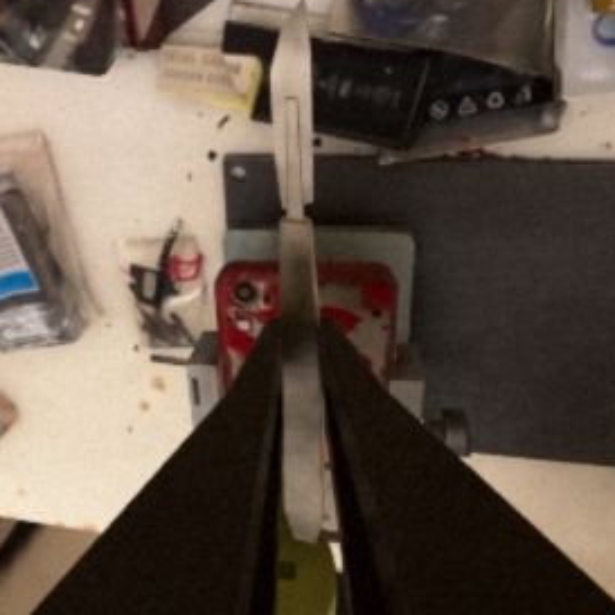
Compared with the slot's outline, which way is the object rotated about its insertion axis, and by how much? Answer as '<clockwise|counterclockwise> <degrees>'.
clockwise 9
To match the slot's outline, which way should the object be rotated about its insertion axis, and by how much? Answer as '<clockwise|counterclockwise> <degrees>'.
counterclockwise 9
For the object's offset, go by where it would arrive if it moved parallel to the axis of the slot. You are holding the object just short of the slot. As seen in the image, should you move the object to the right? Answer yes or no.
No
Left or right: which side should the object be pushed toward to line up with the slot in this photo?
left
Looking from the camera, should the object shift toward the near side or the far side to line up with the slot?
Near side
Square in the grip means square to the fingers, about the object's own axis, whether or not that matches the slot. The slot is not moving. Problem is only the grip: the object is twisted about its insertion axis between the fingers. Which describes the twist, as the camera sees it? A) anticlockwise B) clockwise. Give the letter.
B
